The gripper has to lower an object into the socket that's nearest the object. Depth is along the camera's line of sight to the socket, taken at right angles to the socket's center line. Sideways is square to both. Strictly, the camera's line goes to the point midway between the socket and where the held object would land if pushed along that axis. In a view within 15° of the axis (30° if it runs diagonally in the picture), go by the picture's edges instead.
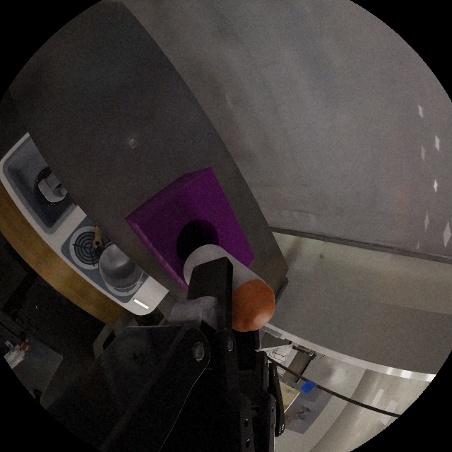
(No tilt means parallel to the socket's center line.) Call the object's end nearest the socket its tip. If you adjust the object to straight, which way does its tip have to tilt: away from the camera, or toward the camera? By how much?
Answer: Toward the camera, 3 degrees

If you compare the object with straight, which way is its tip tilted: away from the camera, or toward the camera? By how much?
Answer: Away from the camera, 3 degrees

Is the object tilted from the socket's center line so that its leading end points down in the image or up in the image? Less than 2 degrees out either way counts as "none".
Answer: Up

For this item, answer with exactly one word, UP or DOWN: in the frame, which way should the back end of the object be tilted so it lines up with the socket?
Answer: UP

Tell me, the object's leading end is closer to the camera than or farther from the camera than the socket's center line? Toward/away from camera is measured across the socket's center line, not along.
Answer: Farther

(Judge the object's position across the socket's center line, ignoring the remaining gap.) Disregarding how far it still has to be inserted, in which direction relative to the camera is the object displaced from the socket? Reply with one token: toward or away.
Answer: away

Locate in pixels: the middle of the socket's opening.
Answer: [199, 244]

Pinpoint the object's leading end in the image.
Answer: [205, 266]

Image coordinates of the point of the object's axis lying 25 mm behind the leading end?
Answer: [224, 284]

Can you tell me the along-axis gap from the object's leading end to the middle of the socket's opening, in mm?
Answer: 3.8

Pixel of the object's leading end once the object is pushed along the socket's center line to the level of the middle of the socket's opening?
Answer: [201, 264]
